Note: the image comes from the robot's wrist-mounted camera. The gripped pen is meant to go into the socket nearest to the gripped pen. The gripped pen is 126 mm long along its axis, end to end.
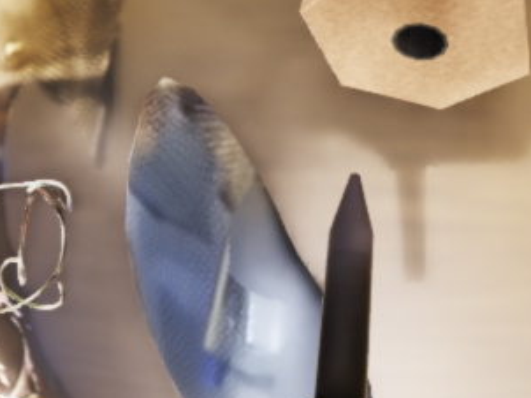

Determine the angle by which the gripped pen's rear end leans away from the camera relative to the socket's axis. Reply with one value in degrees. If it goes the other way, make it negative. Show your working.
If it were straight, the gripped pen would be seen about 64° from end-on
It's seen about 67° from end-on
Its rear end leans 67 - 64 = 3° further from the camera, so its leading end points nearer to the camera
=> 3
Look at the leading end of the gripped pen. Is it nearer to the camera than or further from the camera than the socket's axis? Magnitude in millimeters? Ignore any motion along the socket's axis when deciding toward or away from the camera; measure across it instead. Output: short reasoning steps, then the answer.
Leading end at (355, 174), socket at (419, 42)
Gap along the axis ≈ 32.5 mm
Pushed straight in, it lands at (373, 52)
Its miss has a component of 15.8 px further from the camera
Scale that way ≈ 2.75 px/mm
Offset = 15.8 / 2.75 = 5.7 mm
=> 5.7 mm further
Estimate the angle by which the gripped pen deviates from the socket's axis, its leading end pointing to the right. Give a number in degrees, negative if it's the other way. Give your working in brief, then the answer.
Leading end at (355, 174)
30 mm back along its center line: (345, 321)
If it were straight, that would be at (333, 318)
The difference has a component of 11.5 px to the right
At about 5.3 px/mm, that's 11.5 / 5.3 = 2.2 mm
Its rear end leans asin(2.2 / 30) = 4° that way, so its leading end points to the left
=> -4
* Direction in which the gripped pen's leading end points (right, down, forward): [0.06, -0.95, 0.30]
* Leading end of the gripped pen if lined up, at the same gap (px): (407, 168)
